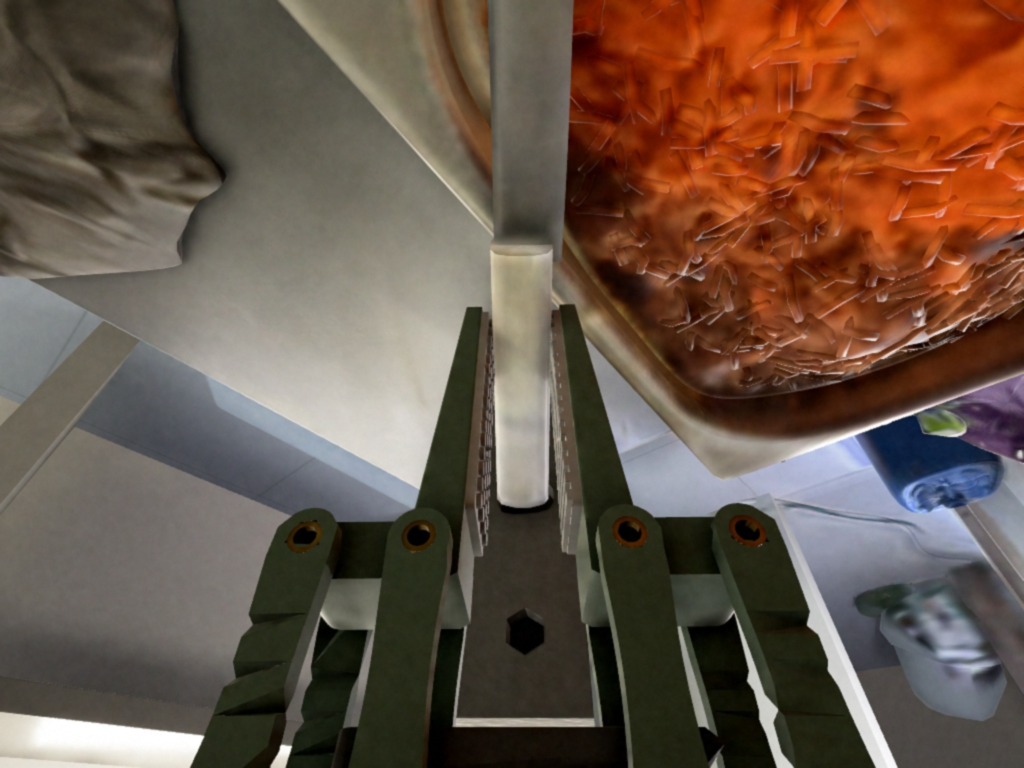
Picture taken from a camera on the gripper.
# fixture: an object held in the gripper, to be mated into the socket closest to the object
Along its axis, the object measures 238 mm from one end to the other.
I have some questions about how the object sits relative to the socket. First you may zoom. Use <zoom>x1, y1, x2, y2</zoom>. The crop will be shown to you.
<zoom>390, 390, 630, 630</zoom>
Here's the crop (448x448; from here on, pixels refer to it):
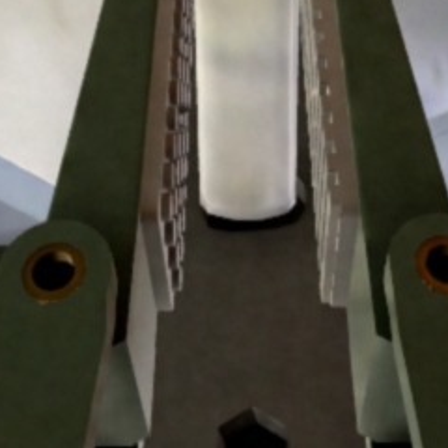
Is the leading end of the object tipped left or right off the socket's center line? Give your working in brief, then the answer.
Leading end at (247, 206)
50 mm back along its center line: (246, 60)
If it were straight, that would be at (216, 74)
The difference has a component of 32.6 px right
At about 5.17 px/mm, that's 32.6 / 5.17 = 6.3 mm
Its tail end leans asin(6.3 / 50) = 7° that way, so its leading end points left
Final answer: Left
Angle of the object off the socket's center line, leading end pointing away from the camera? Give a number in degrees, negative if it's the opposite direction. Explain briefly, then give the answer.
If it were straight, the object would be seen about 31° from end-on
It's seen about 34° from end-on
Its tail end leans 34 - 31 = 3° away from the camera, so its leading end points toward the camera
Final answer: -3
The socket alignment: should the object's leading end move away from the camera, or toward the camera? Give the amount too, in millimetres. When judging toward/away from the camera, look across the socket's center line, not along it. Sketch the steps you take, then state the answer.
Leading end at (247, 206), socket at (252, 200)
Gap along the axis ≈ 10.7 mm
Pushed straight in, it lands at (253, 229)
Its miss has a component of 28.5 px toward the camera
Scale that way ≈ 3.64 px/mm
Offset = 28.5 / 3.64 = 7.8 mm
Final answer: Away, 7.8 mm
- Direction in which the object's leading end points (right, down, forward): [0.02, 0.74, 0.67]
